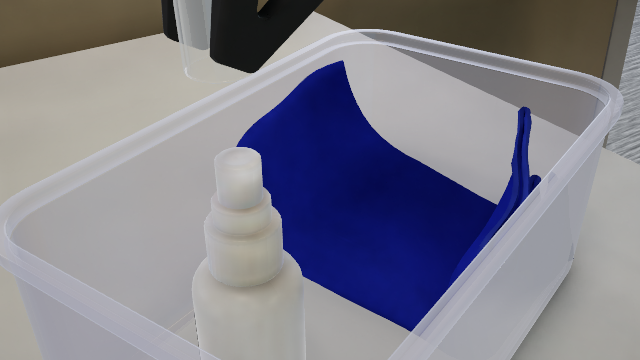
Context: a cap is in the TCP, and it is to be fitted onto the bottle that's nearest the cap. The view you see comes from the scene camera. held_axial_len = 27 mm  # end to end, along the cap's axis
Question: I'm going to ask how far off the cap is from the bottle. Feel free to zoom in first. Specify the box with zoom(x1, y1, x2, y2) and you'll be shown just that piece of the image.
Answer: zoom(160, 0, 360, 200)
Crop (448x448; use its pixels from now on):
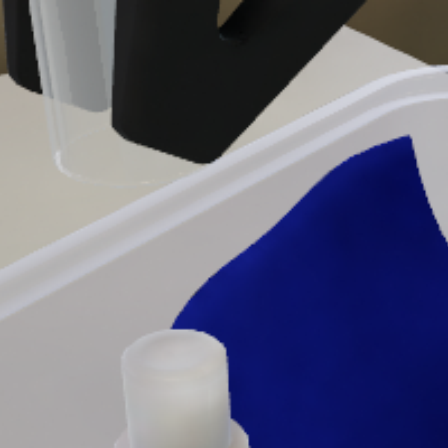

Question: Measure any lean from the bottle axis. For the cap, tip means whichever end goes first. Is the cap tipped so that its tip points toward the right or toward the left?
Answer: Its tip points toward the right.

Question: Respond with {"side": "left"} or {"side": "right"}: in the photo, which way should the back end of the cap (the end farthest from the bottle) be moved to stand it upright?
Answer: {"side": "right"}

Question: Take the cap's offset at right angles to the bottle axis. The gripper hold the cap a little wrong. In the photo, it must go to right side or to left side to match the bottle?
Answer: Right side

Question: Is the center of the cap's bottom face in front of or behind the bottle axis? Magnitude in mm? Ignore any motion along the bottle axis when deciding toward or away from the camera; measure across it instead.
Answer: 8 mm behind
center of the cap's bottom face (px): (139, 153)
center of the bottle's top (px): (173, 351)
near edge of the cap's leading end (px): (142, 188)
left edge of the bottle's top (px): (120, 355)
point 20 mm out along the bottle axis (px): (161, 209)
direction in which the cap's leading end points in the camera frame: [0.04, 0.85, 0.53]
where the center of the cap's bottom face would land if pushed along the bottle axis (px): (155, 324)
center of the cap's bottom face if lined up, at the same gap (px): (159, 177)
